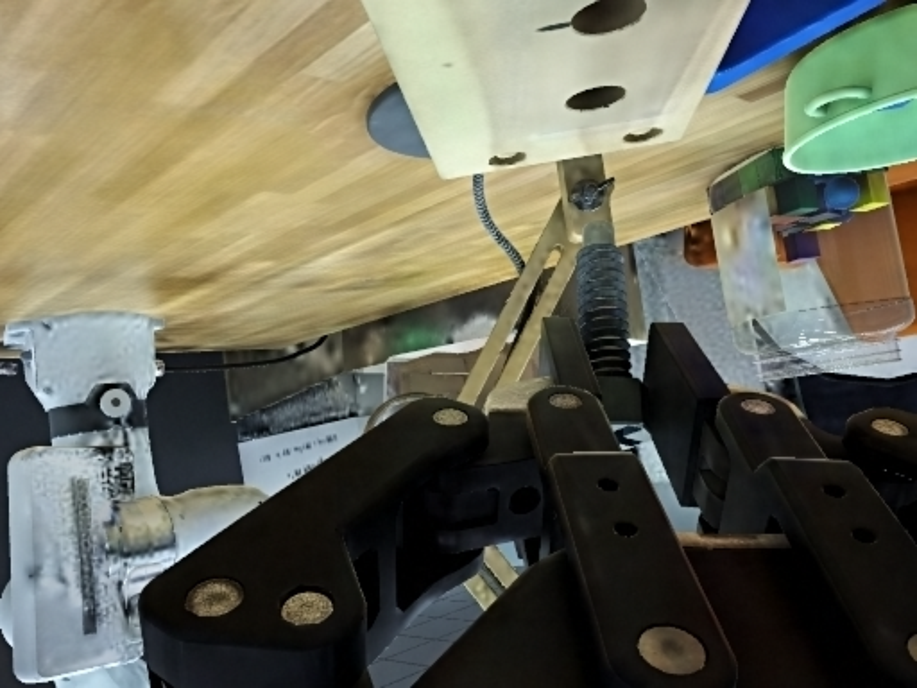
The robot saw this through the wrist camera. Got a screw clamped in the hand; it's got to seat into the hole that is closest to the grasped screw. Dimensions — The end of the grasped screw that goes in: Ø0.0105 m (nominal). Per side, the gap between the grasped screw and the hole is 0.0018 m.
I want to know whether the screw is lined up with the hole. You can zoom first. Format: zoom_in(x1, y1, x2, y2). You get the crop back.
zoom_in(400, 20, 810, 430)
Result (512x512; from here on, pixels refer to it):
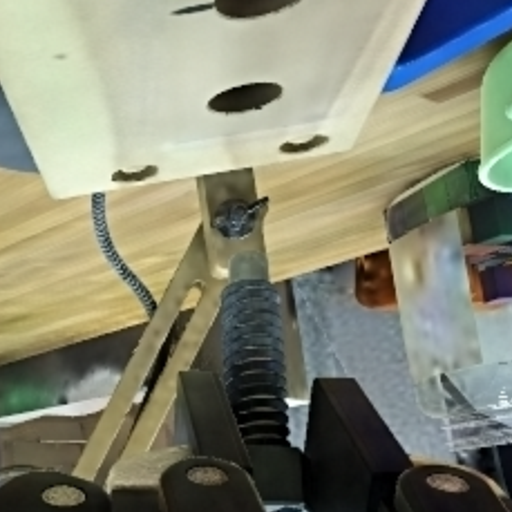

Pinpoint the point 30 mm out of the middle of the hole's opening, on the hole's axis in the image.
(270, 253)

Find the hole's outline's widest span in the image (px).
76

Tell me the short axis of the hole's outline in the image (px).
27

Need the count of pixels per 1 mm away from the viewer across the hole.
1.9

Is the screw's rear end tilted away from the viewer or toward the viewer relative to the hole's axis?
toward

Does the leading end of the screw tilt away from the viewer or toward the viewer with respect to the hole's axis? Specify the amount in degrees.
21° away

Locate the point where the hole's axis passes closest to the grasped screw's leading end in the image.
(270, 254)

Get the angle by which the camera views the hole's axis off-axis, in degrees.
69

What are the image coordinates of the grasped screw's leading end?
(247, 259)

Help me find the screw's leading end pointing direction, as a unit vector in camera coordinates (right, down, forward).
[0.03, -0.91, 0.42]

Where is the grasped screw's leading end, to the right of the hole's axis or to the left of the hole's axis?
left

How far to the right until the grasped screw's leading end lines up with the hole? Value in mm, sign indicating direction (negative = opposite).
4.2

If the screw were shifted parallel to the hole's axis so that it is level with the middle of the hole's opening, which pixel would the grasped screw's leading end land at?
(223, 106)

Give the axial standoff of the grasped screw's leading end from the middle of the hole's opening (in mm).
30.1

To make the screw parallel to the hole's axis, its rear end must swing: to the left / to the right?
right

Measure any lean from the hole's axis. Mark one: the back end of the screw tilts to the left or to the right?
left

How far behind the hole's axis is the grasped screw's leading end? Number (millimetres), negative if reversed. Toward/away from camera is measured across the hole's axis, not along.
1.6

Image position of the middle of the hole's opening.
(245, 99)
